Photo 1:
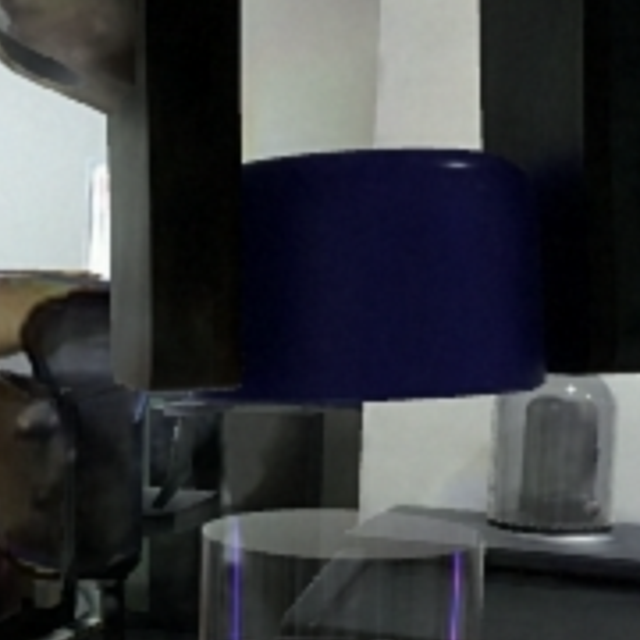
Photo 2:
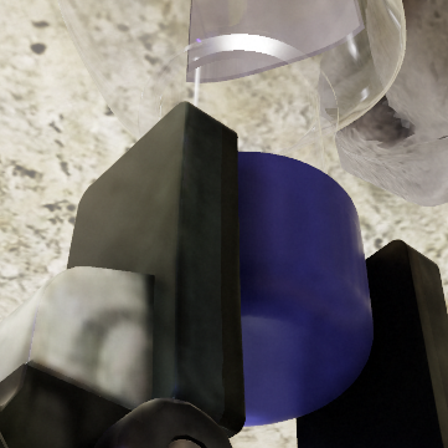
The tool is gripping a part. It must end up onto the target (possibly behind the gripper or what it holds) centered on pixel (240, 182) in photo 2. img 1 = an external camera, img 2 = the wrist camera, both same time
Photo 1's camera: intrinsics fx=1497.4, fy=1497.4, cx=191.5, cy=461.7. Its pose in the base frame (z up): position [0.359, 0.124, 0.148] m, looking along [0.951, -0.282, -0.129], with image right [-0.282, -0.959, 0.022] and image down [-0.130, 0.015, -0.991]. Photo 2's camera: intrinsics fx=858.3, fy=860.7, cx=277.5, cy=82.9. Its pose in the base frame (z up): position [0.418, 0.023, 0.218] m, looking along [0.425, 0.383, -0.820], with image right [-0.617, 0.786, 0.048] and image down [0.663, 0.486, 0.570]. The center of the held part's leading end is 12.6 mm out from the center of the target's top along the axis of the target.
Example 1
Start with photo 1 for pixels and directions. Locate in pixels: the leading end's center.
(365, 393)
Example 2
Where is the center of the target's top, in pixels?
(341, 531)
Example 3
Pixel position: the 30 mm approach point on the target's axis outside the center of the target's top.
(353, 194)
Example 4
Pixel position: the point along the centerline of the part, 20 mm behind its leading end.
(357, 165)
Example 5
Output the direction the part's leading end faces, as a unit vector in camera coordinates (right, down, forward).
[0.04, 1.00, 0.08]
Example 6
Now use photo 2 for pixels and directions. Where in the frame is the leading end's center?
(241, 235)
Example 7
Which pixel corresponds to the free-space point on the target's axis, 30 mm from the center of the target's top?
(243, 354)
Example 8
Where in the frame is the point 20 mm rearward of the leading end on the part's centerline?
(243, 371)
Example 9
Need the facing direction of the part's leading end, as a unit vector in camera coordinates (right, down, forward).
[-0.05, -0.63, 0.77]
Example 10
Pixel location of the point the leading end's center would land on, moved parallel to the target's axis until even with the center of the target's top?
(240, 172)
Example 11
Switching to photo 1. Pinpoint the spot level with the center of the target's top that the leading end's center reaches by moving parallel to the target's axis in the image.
(360, 533)
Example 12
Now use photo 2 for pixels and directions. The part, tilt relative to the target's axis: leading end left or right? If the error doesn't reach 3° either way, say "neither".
neither
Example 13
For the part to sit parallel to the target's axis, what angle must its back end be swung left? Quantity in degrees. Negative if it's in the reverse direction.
0
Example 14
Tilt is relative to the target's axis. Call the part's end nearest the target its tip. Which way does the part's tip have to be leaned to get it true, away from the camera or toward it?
Away
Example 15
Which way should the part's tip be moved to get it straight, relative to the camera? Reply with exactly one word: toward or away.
away
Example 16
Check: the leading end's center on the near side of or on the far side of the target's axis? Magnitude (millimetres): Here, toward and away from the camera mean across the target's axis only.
Near side, 1.9 mm
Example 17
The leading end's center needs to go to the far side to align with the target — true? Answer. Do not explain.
Yes
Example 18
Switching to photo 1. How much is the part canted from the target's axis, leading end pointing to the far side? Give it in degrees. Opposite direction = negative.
-2
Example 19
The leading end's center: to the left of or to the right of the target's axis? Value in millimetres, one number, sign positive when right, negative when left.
1.6
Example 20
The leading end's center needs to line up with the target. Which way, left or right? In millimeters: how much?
Left, 1.6 mm
